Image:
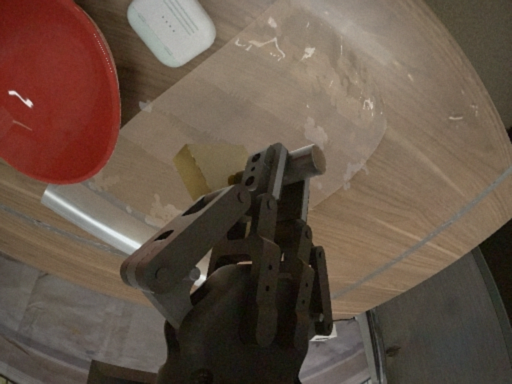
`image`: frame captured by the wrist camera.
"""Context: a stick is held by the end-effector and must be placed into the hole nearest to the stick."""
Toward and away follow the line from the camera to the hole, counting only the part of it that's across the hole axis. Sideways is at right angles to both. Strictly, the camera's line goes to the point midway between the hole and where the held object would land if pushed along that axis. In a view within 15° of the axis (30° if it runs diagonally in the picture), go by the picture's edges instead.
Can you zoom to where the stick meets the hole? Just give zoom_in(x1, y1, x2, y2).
zoom_in(190, 90, 310, 210)
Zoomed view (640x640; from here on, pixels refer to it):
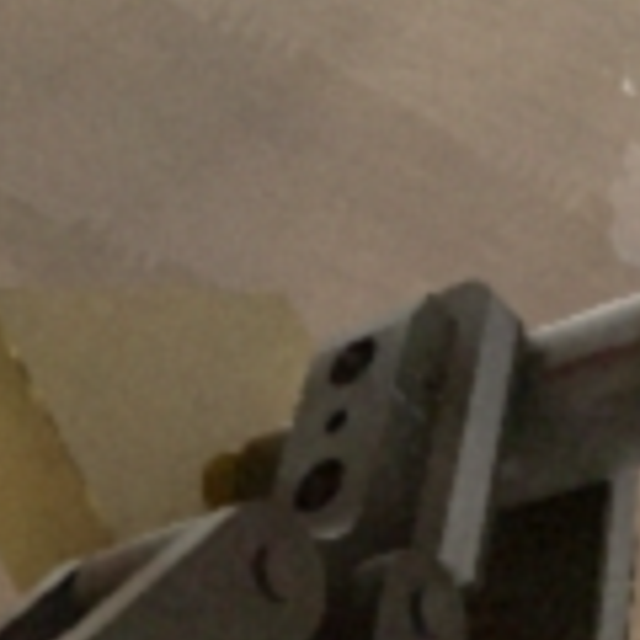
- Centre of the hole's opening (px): (258, 515)
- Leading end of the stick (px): (277, 500)
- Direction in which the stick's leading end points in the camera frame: [-0.74, 0.21, 0.63]
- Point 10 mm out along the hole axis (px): (309, 475)
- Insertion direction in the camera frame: [-0.69, 0.51, 0.50]
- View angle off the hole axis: 57.3°
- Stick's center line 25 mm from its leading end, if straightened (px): (413, 392)
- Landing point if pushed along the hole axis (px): (257, 516)
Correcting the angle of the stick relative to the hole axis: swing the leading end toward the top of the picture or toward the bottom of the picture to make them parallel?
Down
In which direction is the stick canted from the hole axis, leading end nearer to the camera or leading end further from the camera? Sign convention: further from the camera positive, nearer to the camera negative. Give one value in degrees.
+12.1
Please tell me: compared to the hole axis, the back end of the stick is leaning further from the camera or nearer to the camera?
Nearer
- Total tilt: 19.2°
